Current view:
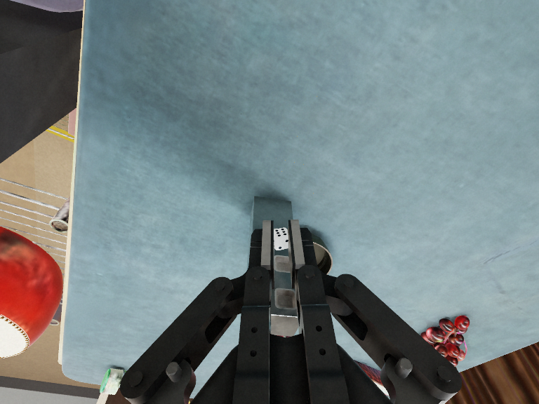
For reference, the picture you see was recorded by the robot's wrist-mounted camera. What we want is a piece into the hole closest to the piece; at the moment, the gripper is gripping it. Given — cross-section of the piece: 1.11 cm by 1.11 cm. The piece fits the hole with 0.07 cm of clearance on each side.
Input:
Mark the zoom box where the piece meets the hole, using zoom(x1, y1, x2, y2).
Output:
zoom(230, 180, 330, 280)
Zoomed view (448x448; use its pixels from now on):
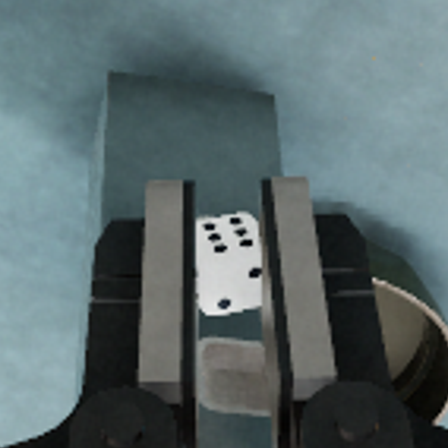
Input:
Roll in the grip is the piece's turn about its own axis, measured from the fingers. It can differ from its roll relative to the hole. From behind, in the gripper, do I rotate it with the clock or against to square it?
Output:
with
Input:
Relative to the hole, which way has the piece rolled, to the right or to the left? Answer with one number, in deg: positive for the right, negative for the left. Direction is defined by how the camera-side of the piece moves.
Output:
14
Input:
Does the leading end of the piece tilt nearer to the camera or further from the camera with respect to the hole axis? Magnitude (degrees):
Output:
3° nearer
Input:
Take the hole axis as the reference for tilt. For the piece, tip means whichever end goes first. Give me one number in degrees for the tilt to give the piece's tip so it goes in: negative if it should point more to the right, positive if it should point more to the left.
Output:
+14°
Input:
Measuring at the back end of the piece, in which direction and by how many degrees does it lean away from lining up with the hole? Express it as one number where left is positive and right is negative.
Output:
+14°
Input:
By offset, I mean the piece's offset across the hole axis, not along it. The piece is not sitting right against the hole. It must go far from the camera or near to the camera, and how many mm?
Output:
Far from the camera, by 4.3 mm.
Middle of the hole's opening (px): (241, 375)
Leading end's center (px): (228, 292)
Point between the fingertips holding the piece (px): (227, 259)
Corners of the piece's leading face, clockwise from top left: (184, 276), (251, 262), (274, 308), (204, 324)
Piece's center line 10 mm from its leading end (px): (227, 240)
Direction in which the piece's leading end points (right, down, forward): [0.03, 0.83, 0.55]
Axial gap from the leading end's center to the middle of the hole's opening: 22.1 mm
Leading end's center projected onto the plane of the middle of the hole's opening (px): (198, 382)
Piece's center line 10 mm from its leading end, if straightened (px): (243, 246)
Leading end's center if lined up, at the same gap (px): (273, 286)
